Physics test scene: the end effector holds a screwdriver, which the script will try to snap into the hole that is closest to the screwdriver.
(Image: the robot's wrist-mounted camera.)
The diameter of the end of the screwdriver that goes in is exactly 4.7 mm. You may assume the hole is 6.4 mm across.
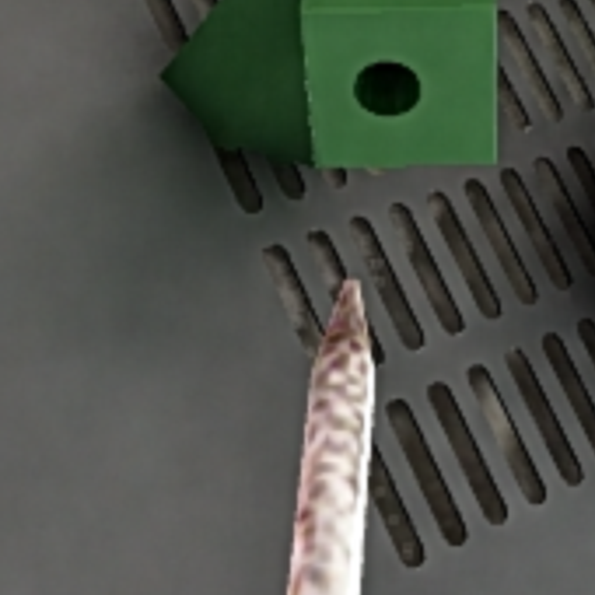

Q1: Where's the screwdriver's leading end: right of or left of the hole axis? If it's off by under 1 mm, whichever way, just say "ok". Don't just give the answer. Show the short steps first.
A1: Leading end at [351, 283], hole at [387, 89]
Gap along the axis ≈ 26.7 mm
Pushed straight in, it lands at [367, 91]
Its miss has a component of 20.0 px left
Scale that way ≈ 10.55 px/mm
Offset = 20.0 / 10.55 = 1.9 mm
=> Left

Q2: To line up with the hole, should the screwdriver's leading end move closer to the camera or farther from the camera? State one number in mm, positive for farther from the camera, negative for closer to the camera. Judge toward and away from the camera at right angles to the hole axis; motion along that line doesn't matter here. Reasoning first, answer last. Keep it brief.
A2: Leading end at [351, 283], hole at [387, 89]
Gap along the axis ≈ 26.7 mm
Pushed straight in, it lands at [367, 91]
Its miss has a component of 3.8 px farther from the camera
Scale that way ≈ 8.6 px/mm
Offset = 3.8 / 8.6 = 0.4 mm
=> -0.4

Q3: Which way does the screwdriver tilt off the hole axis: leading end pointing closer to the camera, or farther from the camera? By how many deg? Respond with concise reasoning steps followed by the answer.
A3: If it were straight, the screwdriver would be seen about 43° from end-on
It's seen about 49° from end-on
Its back end leans 49 - 43 = 6° farther from the camera, so its leading end points closer to the camera
=> Closer, 6°
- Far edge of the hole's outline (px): [385, 116]
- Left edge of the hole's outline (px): [353, 86]
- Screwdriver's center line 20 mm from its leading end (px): [331, 497]
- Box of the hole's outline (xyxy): [353, 61, 421, 116]
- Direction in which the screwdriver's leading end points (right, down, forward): [0.08, -0.67, 0.74]
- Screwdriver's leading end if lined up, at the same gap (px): [375, 281]
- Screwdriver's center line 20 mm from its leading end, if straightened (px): [335, 479]
